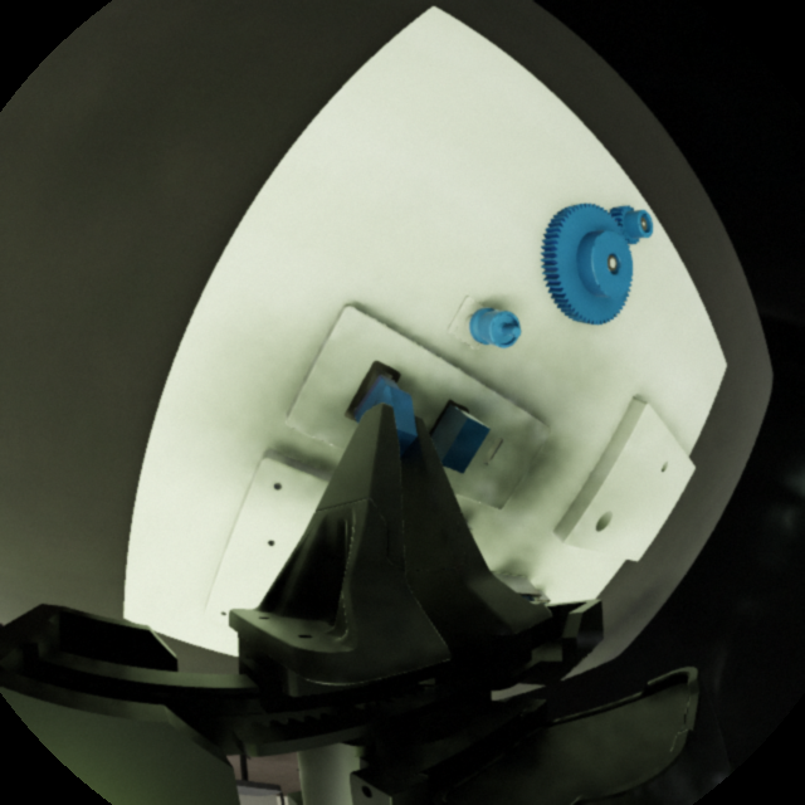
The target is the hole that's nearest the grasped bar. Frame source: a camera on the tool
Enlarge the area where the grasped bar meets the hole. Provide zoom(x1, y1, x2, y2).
zoom(300, 340, 430, 470)
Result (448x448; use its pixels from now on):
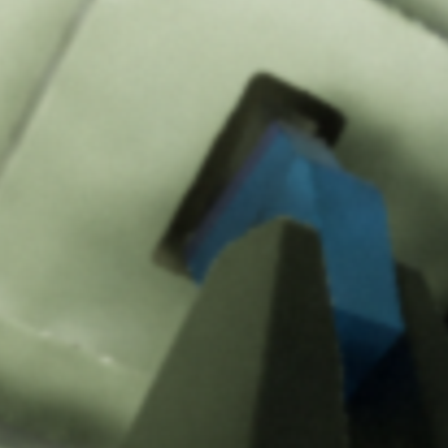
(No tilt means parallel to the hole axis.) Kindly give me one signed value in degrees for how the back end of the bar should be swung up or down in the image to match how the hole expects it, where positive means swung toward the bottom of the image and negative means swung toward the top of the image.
-19°
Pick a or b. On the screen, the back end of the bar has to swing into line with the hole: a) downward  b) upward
b
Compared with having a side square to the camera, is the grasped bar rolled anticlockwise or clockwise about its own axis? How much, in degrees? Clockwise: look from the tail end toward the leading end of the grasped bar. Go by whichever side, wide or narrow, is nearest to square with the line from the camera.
34° anticlockwise
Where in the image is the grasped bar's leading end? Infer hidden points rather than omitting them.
(251,197)
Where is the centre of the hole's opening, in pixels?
(250,187)
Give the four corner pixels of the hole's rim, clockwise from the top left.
(263,96), (322,126), (237,276), (178,249)
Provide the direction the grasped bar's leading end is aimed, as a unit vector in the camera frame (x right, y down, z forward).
[-0.36, -0.57, 0.74]
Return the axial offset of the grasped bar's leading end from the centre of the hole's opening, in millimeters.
3.8
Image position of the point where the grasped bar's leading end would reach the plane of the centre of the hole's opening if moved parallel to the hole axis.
(244,187)
